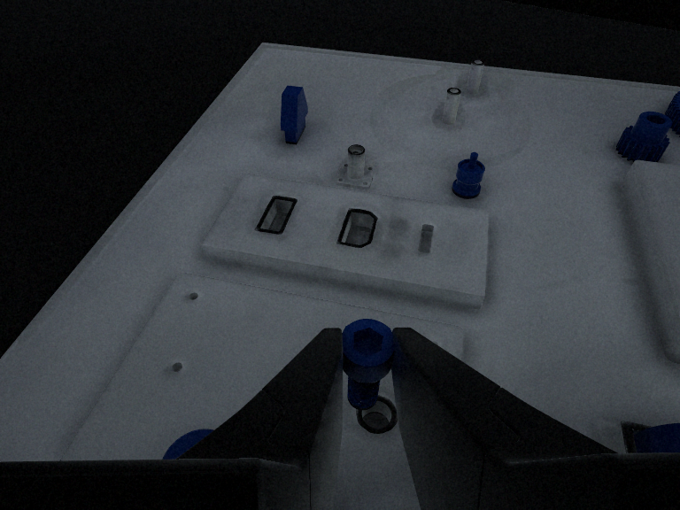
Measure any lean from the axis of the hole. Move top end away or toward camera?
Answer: away
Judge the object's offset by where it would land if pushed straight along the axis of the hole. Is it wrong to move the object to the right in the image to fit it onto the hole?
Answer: No
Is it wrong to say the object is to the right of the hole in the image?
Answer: Yes
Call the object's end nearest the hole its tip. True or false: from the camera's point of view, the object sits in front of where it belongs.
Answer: True
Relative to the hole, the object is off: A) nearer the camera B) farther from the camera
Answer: A
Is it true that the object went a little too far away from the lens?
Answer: No
